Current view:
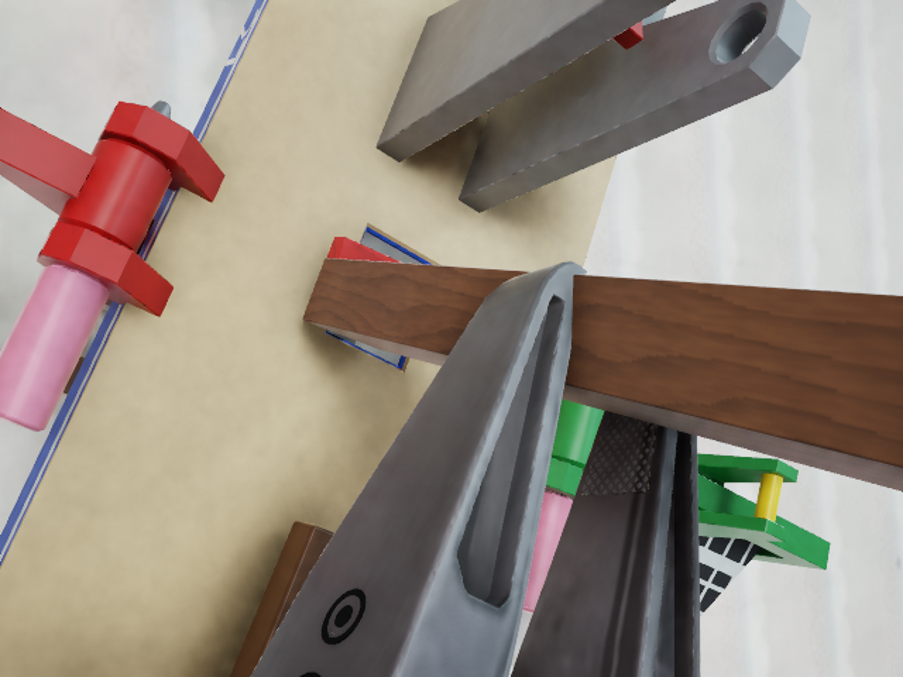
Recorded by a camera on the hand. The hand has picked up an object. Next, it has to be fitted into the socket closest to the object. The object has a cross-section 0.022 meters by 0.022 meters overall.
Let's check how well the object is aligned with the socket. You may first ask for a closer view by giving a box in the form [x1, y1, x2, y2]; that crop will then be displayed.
[140, 140, 510, 510]
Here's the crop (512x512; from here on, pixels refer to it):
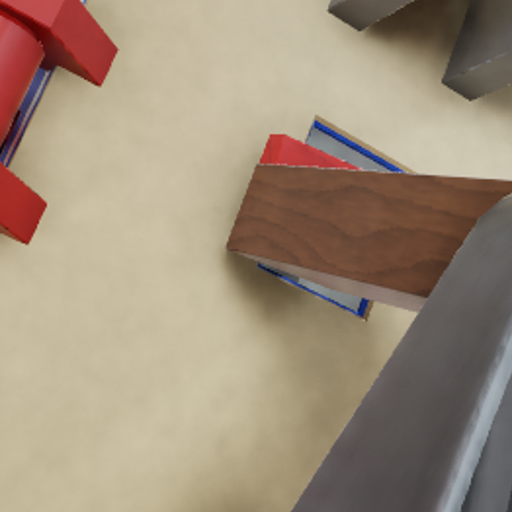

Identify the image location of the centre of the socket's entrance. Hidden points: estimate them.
[341, 218]

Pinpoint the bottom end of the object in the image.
[297, 210]

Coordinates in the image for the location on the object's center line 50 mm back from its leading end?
[436, 231]

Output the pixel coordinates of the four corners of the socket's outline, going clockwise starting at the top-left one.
[316, 116], [418, 174], [365, 320], [256, 266]

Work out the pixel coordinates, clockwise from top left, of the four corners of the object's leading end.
[266, 131], [367, 176], [326, 286], [222, 246]

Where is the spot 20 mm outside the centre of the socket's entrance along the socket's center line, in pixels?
[395, 204]

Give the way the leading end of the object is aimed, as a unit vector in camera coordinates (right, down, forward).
[-0.50, -0.10, 0.86]

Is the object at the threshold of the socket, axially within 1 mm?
no

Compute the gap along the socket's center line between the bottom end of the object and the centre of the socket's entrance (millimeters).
6.1 mm

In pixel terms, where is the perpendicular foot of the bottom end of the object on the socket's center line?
[356, 214]

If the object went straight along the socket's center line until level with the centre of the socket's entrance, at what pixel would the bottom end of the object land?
[282, 215]

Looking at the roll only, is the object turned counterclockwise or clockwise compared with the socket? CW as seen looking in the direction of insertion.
counterclockwise

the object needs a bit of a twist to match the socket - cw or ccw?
cw

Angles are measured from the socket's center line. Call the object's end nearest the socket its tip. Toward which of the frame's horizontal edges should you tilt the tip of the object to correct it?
Toward the bottom edge

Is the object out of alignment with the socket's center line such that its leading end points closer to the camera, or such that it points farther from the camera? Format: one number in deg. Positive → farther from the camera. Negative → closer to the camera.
5

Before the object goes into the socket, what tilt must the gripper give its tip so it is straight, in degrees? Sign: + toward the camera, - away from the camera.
+5°

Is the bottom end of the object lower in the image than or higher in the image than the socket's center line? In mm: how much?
higher, 3.6 mm

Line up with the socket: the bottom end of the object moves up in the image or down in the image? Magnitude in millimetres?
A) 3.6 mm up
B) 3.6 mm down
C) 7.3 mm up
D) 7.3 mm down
B

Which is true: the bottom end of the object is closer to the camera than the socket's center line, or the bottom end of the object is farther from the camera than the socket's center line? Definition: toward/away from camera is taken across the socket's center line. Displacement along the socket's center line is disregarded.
closer
